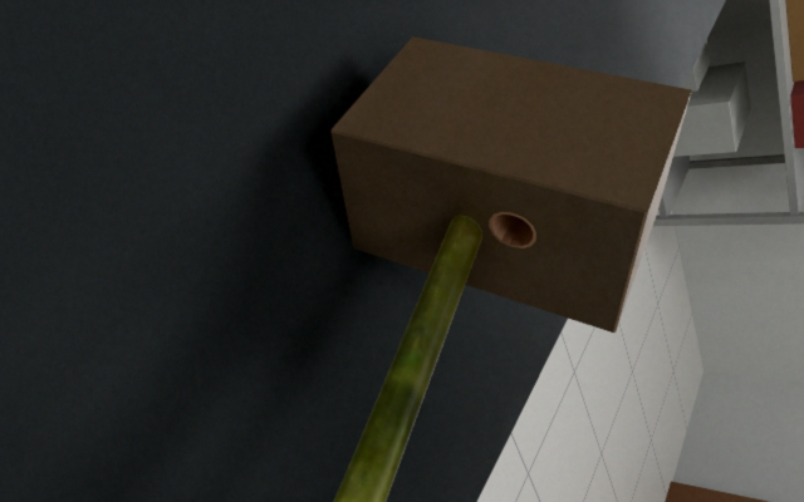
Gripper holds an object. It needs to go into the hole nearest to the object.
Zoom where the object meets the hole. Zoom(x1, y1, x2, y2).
zoom(350, 170, 540, 360)
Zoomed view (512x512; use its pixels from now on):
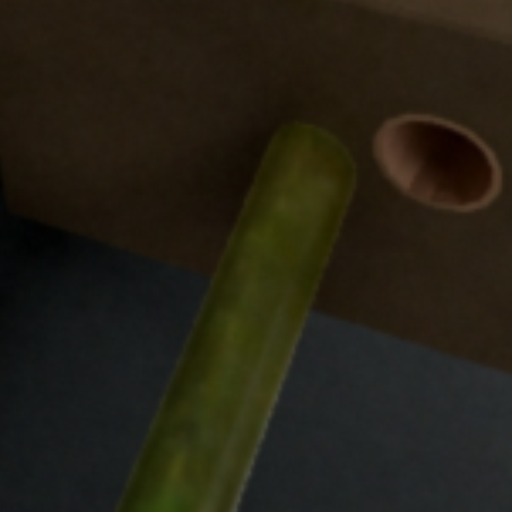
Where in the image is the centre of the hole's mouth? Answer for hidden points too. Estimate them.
(436, 163)
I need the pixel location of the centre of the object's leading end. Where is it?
(317, 153)
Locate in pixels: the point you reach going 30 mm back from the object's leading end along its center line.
(183, 452)
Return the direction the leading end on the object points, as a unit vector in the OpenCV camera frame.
[0.36, -0.69, 0.63]
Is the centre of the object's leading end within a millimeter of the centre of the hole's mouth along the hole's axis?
yes
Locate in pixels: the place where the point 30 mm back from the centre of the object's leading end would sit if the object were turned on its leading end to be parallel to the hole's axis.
(143, 447)
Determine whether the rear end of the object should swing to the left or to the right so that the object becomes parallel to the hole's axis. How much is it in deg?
left, 5°
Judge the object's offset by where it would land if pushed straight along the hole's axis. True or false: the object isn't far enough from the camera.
False
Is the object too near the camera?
No
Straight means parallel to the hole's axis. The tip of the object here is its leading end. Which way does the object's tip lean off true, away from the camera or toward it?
Away
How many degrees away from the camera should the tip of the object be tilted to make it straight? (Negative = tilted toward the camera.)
-3°
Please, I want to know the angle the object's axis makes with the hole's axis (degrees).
6°
